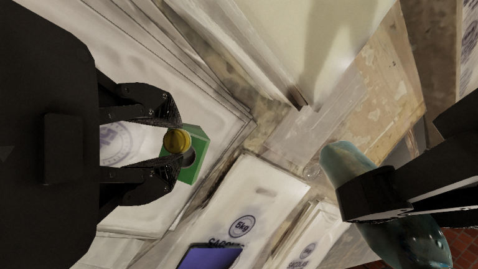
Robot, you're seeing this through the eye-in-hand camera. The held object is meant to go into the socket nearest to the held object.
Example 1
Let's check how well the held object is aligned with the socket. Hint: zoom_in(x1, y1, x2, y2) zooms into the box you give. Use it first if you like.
zoom_in(120, 90, 220, 190)
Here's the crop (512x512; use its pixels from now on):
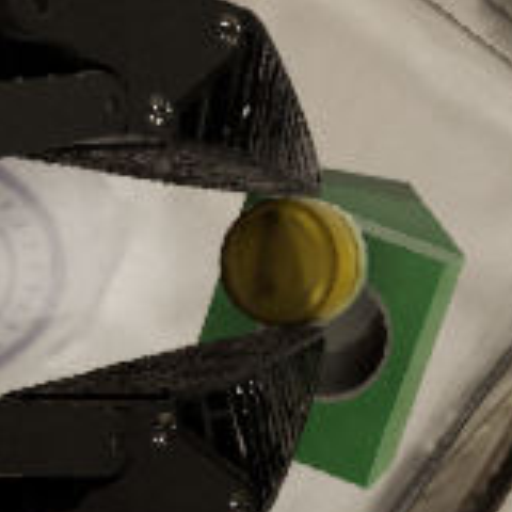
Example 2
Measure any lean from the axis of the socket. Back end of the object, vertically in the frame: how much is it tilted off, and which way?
5°, up
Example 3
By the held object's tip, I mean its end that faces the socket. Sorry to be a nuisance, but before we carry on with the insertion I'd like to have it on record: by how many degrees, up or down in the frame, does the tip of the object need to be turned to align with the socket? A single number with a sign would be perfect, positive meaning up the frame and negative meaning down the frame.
+5°
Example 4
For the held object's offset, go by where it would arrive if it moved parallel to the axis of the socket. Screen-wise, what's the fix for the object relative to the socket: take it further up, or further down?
Take it further down on the screen.
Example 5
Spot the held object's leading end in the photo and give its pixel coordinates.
(307, 261)
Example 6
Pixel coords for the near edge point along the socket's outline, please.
(383, 315)
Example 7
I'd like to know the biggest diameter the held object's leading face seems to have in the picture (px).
127 px
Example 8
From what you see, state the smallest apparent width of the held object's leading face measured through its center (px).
119 px
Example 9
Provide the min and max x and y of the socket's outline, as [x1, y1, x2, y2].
[263, 270, 386, 396]
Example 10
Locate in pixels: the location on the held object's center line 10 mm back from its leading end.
(286, 262)
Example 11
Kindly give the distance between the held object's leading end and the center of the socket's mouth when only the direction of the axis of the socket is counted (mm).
3.3 mm
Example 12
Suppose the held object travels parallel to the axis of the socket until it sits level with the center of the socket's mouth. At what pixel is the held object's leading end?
(313, 260)
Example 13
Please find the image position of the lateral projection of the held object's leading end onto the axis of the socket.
(318, 336)
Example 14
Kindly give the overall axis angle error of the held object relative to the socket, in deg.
5 degrees
